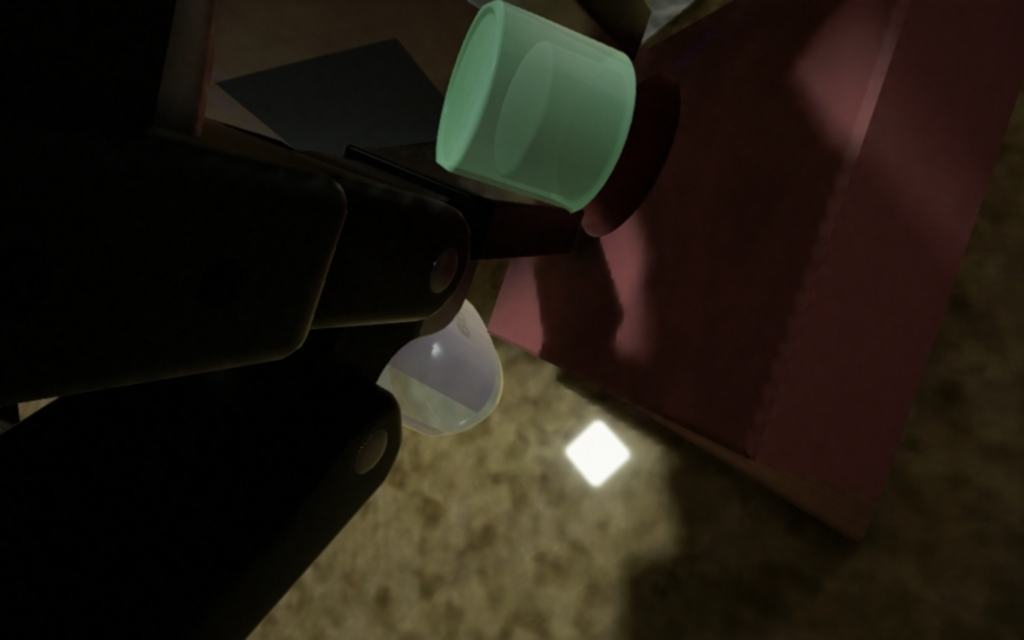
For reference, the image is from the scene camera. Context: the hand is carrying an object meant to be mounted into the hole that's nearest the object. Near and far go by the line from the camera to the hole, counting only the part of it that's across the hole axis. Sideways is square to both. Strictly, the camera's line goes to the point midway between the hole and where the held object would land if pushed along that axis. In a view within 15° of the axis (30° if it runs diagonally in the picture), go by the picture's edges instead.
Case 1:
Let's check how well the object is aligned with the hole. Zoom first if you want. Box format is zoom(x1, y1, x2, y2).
zoom(390, 0, 750, 360)
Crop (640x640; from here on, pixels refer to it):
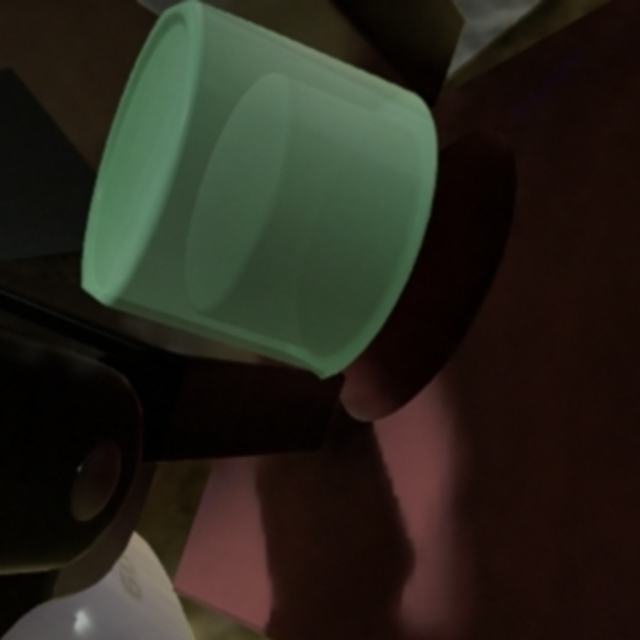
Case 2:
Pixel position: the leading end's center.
(356, 241)
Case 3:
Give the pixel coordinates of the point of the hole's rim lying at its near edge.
(479, 308)
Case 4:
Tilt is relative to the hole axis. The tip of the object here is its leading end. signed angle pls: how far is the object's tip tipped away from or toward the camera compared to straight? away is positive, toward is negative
+3°
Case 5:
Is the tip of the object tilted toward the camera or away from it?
away
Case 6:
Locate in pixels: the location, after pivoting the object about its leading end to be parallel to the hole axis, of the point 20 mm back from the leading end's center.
(141, 140)
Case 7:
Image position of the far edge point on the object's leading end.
(309, 220)
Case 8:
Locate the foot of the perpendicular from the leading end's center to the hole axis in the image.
(352, 248)
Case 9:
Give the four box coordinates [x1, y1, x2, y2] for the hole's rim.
[336, 129, 516, 421]
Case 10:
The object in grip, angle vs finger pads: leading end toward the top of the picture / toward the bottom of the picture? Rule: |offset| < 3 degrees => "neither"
neither
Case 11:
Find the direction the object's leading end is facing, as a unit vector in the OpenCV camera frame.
[0.91, 0.20, 0.37]
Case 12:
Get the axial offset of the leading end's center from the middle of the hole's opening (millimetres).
6.6 mm
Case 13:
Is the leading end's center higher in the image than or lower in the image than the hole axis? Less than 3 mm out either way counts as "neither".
neither
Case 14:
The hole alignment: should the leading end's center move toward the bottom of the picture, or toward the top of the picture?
down
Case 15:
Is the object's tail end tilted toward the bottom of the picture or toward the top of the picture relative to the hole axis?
down
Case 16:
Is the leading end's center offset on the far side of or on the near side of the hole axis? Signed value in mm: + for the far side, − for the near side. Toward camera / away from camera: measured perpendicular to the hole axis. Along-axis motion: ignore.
-0.2
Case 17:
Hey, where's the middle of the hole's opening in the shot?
(416, 278)
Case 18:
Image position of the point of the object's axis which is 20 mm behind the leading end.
(136, 160)
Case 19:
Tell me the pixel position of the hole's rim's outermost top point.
(489, 129)
